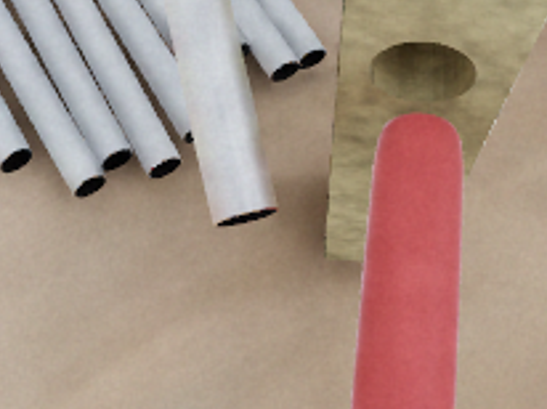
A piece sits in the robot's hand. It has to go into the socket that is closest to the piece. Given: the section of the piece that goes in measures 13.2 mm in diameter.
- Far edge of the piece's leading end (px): (419, 154)
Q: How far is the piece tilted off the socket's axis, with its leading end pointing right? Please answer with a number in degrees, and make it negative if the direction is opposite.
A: 1
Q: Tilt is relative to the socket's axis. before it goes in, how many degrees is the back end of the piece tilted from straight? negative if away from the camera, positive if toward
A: +4°
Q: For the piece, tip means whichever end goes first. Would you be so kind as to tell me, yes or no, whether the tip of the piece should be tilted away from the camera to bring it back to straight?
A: No
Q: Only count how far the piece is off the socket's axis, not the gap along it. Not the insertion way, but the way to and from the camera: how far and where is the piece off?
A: 5.5 mm too far from the camera
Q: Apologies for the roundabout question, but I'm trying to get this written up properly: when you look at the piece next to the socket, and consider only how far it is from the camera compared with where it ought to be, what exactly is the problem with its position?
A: It's too far from the camera
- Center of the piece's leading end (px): (420, 133)
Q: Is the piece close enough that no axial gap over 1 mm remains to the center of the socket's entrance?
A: No
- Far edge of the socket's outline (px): (421, 102)
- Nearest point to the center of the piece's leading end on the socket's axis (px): (420, 113)
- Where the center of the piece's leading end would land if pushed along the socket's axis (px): (422, 93)
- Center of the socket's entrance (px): (422, 73)
